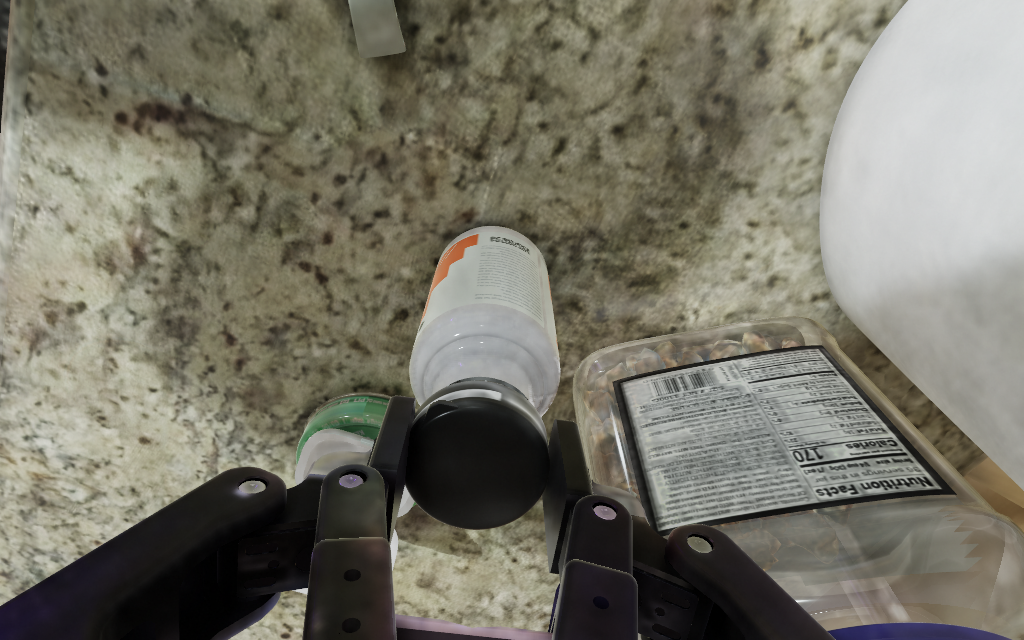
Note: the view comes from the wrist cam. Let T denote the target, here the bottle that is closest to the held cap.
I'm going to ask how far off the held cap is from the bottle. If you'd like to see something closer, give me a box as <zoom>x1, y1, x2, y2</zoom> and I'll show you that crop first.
<zoom>380, 340, 570, 530</zoom>
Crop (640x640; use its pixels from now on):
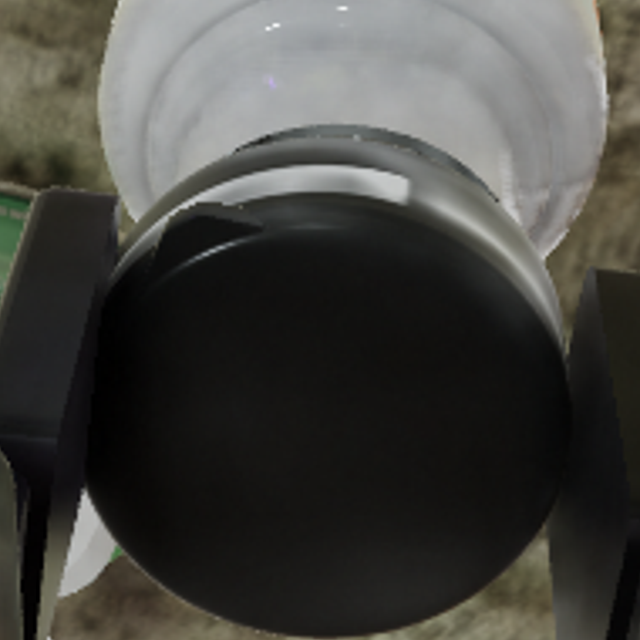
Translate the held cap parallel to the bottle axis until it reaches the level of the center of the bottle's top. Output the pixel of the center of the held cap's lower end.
(333, 305)
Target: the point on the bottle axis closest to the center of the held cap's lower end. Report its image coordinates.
(338, 313)
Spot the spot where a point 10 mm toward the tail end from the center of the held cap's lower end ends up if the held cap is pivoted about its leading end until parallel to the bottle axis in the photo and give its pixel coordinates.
(323, 427)
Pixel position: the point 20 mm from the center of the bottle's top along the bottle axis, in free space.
(328, 436)
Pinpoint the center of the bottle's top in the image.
(341, 273)
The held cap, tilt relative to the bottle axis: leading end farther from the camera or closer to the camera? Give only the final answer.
Farther
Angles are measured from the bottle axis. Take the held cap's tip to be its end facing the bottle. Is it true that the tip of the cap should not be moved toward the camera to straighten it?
No
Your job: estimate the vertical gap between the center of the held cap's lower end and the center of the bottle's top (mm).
5.3 mm
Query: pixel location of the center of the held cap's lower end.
(330, 345)
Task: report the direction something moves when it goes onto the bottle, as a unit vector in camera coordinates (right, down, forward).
[0.00, -0.48, 0.88]
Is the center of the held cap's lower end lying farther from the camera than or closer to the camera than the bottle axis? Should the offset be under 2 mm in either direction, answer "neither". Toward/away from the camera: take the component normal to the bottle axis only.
Farther
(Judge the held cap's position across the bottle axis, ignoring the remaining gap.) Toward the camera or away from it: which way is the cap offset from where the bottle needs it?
Away
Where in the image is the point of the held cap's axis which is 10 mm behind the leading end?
(323, 411)
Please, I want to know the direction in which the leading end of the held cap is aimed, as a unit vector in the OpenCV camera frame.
[0.00, -0.33, 0.94]
